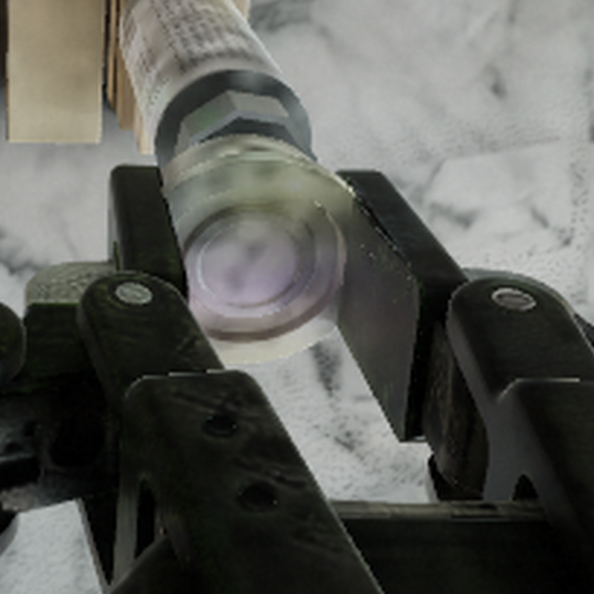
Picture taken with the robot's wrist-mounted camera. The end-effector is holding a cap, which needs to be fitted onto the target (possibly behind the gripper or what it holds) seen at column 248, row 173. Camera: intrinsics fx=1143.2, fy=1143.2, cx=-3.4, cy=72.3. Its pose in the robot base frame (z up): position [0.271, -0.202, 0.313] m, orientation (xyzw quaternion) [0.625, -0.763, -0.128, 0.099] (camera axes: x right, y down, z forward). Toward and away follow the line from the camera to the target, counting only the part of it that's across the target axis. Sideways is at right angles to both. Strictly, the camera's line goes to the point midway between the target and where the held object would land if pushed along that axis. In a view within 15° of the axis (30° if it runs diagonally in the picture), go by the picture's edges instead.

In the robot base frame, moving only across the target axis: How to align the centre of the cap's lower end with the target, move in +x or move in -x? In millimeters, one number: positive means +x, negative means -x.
-5

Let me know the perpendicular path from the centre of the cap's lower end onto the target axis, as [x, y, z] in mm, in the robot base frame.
[-4.6, -6.1, 0.0]

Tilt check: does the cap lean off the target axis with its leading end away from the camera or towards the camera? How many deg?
7° towards

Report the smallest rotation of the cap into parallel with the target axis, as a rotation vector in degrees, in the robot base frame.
[2, 8, 0]

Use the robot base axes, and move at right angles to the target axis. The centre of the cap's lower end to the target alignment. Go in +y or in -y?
-y

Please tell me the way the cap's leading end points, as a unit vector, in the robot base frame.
[0.14, -0.03, -0.99]

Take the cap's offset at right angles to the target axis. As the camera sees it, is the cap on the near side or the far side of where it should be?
the near side

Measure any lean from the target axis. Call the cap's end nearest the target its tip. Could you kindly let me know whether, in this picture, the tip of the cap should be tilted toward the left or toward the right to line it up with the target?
The tip should be tilted toward the left.

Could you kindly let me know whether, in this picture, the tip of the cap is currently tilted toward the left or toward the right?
The tip is tilted toward the right.
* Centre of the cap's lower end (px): [234, 215]
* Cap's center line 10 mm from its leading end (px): [246, 255]
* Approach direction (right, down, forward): [0.01, -0.32, 0.95]
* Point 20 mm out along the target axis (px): [273, 225]
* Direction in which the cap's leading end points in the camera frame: [0.01, -0.45, 0.89]
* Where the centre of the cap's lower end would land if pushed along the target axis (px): [208, 155]
